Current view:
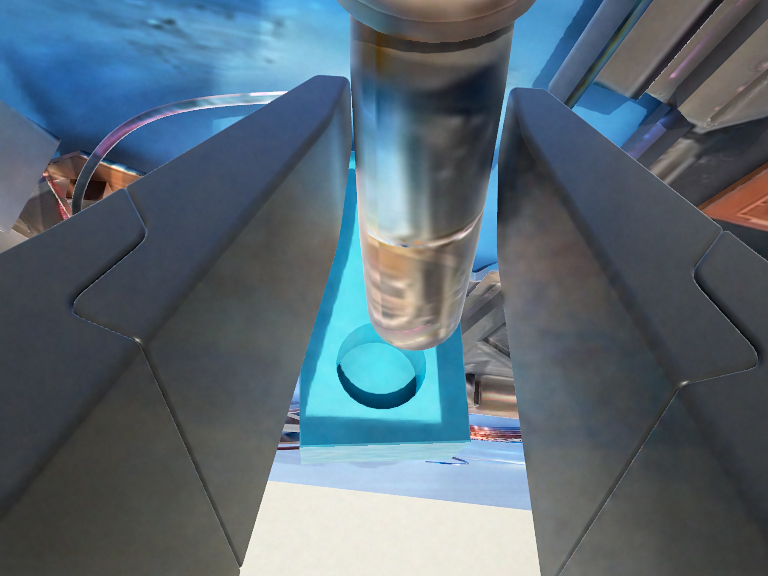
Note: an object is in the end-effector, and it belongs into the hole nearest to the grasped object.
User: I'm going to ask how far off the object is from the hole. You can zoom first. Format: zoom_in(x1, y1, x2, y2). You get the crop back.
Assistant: zoom_in(240, 100, 650, 510)
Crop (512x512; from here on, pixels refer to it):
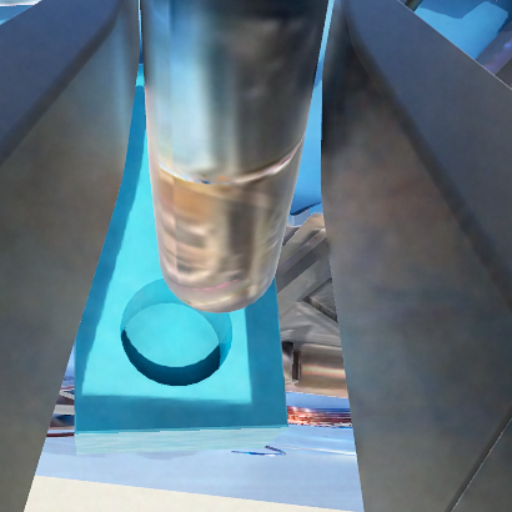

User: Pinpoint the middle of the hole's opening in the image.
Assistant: (176, 330)

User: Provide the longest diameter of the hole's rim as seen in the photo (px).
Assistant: 113 px

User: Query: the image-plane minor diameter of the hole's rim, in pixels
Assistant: 108 px

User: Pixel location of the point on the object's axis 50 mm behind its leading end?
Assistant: (230, 60)

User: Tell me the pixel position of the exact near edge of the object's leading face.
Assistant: (199, 313)

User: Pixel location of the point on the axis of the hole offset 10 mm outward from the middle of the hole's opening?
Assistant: (181, 314)

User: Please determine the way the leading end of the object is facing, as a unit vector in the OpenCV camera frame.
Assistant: [0.01, 0.42, 0.91]

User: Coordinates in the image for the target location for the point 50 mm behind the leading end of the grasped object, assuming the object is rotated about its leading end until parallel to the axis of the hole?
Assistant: (284, 88)

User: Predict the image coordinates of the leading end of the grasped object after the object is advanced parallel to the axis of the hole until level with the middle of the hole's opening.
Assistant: (196, 317)

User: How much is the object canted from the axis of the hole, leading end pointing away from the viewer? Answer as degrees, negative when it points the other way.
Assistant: -1

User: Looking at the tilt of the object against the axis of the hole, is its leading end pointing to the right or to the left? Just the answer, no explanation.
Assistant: Right

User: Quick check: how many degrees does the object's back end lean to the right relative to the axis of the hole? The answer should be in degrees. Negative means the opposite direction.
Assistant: -7

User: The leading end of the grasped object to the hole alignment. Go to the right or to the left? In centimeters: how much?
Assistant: Left, 0.2 cm

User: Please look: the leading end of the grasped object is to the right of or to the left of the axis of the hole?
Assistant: Right

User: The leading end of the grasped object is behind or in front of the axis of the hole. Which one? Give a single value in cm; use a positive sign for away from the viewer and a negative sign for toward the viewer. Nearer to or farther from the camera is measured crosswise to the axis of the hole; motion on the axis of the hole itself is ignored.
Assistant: +0.3

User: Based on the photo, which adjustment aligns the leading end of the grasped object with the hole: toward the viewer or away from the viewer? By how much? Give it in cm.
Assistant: Toward, 0.3 cm

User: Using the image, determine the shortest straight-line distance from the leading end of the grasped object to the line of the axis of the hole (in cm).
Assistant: 0.4 cm
